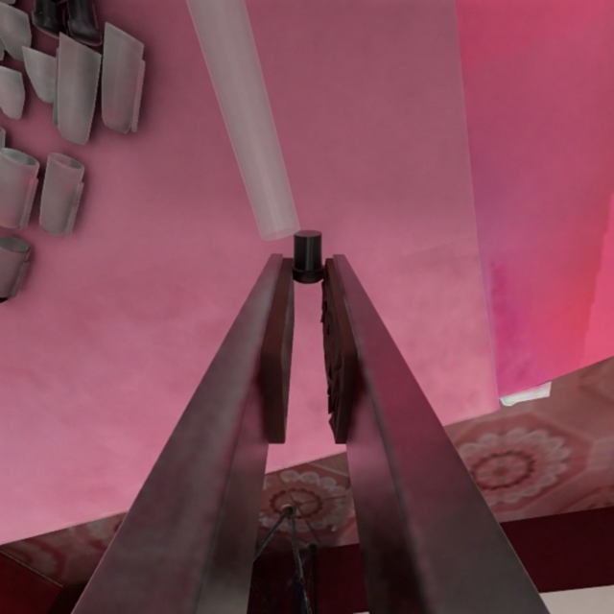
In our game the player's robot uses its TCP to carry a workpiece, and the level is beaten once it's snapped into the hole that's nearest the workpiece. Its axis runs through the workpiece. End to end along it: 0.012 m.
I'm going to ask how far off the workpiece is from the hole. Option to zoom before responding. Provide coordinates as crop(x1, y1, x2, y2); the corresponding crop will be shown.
crop(250, 180, 370, 300)
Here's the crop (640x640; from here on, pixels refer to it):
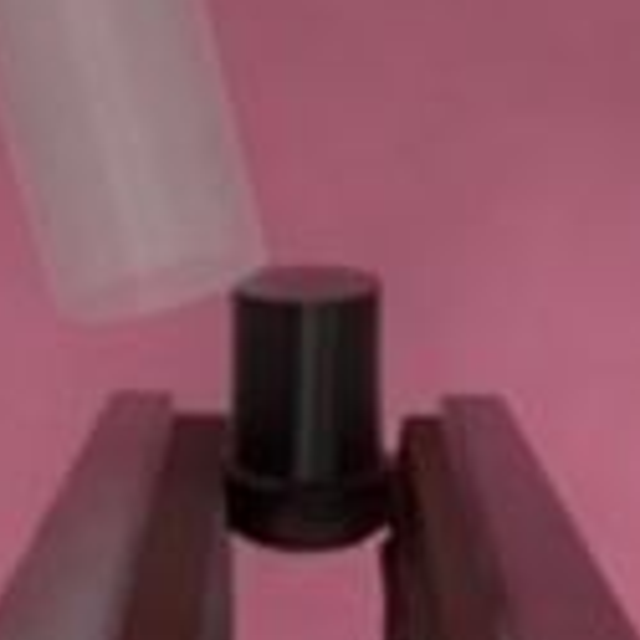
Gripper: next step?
Tilt the workpiece's tail end 13° to the right, pivoting on its leading end. Move the workpiece 6 mm to the left. Then guide it straight in.
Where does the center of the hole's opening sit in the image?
(163, 284)
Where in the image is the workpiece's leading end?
(305, 281)
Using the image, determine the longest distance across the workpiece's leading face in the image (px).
156 px
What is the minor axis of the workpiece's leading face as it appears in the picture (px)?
36 px
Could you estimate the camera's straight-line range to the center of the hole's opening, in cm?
6.7 cm
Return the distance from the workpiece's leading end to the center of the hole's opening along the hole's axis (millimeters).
1 mm
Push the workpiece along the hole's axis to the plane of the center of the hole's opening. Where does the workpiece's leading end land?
(298, 249)
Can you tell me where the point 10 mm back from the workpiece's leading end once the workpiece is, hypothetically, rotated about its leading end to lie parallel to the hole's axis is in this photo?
(352, 483)
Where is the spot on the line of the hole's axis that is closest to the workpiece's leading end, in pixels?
(172, 316)
